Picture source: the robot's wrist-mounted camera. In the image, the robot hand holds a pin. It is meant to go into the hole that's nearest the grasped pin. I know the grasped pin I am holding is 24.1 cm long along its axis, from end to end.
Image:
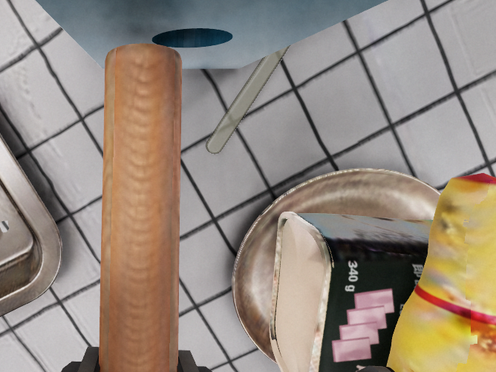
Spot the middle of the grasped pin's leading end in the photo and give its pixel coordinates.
[143, 55]
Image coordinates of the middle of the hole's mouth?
[191, 39]
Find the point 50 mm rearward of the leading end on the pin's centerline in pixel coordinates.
[140, 204]
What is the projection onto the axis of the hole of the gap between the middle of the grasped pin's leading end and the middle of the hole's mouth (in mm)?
5.7 mm
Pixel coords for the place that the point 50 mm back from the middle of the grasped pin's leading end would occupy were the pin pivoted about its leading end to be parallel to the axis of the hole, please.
[141, 199]
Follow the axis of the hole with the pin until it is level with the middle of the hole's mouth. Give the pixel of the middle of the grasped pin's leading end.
[143, 37]
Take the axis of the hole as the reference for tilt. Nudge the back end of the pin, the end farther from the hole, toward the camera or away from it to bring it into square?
Away from it
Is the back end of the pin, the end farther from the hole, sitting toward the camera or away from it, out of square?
Toward the camera
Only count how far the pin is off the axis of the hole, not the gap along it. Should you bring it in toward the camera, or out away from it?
Out away from it
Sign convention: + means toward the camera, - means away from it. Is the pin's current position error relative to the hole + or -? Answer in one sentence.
The error is +.
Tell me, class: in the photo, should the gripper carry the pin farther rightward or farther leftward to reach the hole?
It should carry it farther rightward.
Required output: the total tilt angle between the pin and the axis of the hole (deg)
9°
